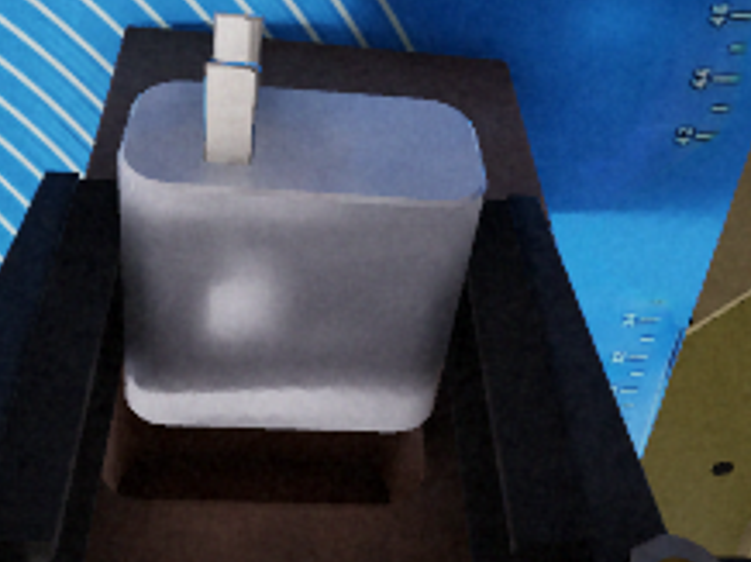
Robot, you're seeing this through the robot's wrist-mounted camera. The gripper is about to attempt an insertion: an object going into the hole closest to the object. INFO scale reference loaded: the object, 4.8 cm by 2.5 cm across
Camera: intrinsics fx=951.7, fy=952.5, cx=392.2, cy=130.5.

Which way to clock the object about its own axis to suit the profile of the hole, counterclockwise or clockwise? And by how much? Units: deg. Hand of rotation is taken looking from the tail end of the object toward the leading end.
0°
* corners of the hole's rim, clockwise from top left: [118, 349], [415, 362], [429, 505], [89, 498]
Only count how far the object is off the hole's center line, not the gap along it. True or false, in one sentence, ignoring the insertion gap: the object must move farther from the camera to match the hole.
False, it must not move farther from the camera.
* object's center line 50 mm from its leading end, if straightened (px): [317, 125]
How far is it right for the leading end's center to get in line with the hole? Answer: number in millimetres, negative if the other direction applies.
-1.4
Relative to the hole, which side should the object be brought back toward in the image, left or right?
Left
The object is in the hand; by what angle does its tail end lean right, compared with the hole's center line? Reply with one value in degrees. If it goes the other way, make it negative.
-1
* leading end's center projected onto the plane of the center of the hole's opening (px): [283, 372]
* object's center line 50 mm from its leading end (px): [310, 107]
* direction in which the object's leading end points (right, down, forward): [-0.13, 0.82, 0.56]
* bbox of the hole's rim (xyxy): [89, 349, 429, 505]
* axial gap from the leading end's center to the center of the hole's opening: 1.8 mm
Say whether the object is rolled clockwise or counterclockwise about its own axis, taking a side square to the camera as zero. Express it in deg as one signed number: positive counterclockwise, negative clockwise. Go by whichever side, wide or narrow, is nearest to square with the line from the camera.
+3
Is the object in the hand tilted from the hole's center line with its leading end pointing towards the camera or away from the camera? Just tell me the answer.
towards
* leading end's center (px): [284, 365]
